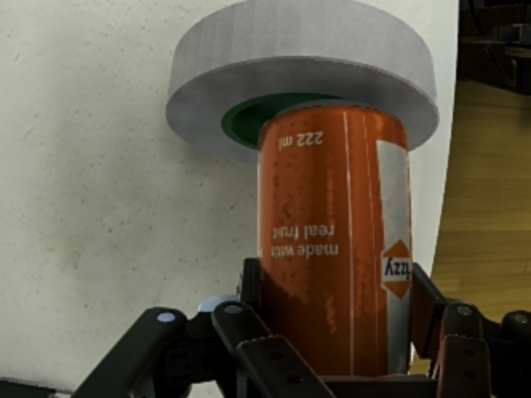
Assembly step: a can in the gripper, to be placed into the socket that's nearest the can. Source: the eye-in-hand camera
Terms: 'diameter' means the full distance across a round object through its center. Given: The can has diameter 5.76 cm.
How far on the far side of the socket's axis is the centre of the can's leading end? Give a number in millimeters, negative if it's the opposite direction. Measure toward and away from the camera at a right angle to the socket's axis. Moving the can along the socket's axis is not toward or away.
-21.3
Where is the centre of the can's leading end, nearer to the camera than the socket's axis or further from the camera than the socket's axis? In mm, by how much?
nearer, 21.3 mm
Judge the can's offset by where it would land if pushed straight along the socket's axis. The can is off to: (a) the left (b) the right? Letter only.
b
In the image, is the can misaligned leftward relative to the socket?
No
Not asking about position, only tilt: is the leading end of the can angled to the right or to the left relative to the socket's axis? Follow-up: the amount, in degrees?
left, 1.6 degrees
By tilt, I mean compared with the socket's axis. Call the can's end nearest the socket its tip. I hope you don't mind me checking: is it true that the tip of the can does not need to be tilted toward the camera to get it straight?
Yes
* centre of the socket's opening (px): [302, 129]
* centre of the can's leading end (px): [332, 121]
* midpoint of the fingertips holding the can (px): [329, 278]
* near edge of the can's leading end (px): [334, 97]
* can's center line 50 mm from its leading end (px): [334, 249]
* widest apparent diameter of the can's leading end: 123 px
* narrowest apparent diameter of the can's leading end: 42 px
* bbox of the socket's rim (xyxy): [231, 97, 373, 153]
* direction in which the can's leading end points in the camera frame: [0.01, -1.00, 0.09]
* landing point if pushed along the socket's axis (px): [332, 109]
